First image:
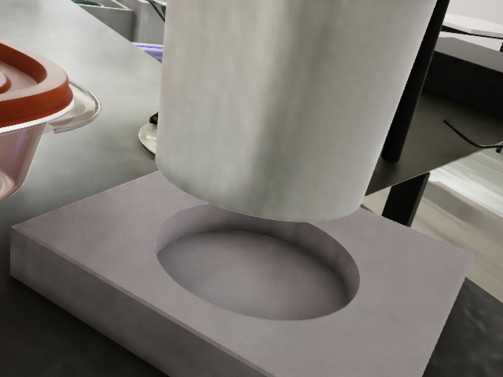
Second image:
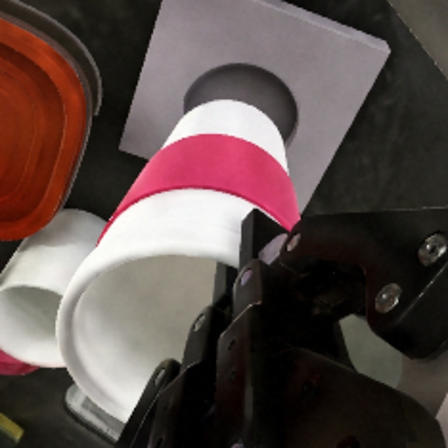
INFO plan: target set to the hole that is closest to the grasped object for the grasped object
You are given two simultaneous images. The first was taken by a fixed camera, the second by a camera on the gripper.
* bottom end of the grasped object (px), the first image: [258, 178]
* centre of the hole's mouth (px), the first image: [258, 252]
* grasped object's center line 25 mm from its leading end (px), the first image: [274, 103]
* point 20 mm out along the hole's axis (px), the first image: [270, 203]
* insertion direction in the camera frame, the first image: [-0.20, 0.89, 0.41]
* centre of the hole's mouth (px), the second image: [238, 119]
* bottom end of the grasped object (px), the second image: [226, 153]
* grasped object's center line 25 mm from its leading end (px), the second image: [222, 172]
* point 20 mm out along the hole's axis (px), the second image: [236, 134]
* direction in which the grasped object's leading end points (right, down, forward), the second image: [0.11, -0.45, 0.88]
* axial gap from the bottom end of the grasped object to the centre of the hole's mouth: 3.13 cm
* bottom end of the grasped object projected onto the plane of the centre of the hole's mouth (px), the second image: [230, 129]
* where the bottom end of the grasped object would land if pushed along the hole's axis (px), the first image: [240, 258]
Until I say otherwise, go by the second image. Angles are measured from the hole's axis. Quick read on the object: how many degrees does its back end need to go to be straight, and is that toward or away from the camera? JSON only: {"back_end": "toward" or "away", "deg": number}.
{"back_end": "away", "deg": 4}
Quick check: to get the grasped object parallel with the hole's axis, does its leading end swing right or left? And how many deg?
left, 1°
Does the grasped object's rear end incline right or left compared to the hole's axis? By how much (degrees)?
left, 1°
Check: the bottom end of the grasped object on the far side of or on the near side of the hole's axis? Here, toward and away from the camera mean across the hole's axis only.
far side
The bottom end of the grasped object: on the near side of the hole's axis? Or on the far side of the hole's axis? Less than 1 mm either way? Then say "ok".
far side
